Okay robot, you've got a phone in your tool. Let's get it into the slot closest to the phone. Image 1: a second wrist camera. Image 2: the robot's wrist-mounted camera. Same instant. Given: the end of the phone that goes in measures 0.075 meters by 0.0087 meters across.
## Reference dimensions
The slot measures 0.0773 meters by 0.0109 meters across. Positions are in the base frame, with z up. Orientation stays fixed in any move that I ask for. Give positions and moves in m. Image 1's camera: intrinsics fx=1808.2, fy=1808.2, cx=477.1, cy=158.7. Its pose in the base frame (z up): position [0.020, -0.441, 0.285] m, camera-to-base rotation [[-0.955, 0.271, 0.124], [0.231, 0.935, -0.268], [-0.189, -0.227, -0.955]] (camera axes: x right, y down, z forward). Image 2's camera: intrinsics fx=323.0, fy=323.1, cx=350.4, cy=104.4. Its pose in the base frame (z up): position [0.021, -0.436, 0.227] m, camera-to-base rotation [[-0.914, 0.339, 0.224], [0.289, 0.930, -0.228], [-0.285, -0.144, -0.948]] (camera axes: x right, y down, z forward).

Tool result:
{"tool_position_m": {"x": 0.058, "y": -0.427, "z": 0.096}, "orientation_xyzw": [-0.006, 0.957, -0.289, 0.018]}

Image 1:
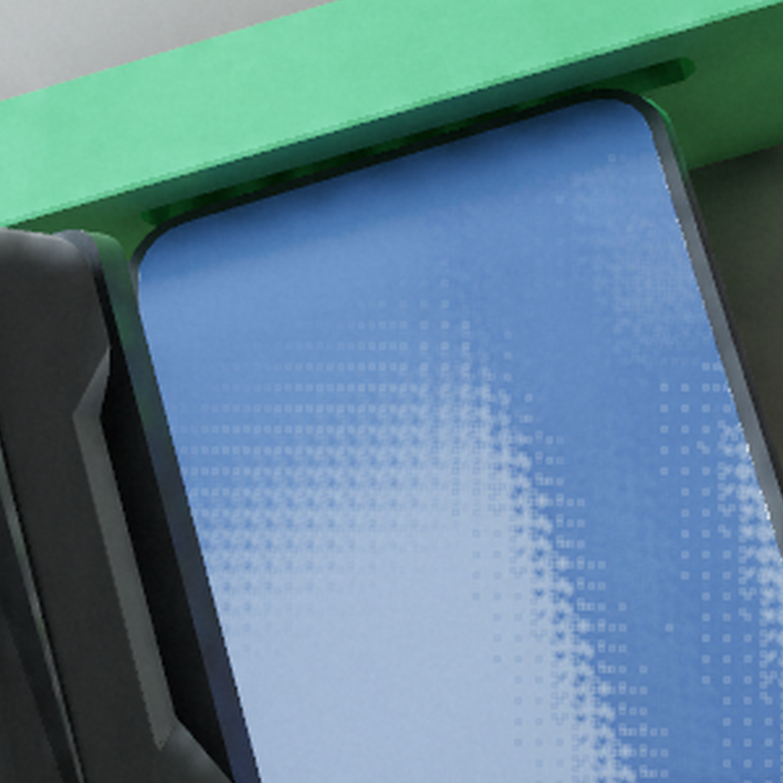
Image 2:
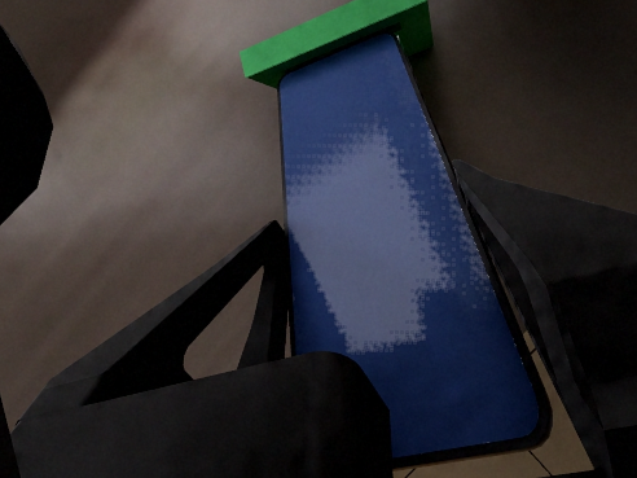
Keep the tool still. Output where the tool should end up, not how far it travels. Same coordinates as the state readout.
{"x": 0.058, "y": -0.427, "z": 0.096}

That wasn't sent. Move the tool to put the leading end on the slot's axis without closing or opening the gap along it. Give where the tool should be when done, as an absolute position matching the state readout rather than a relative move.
{"x": 0.054, "y": -0.427, "z": 0.095}
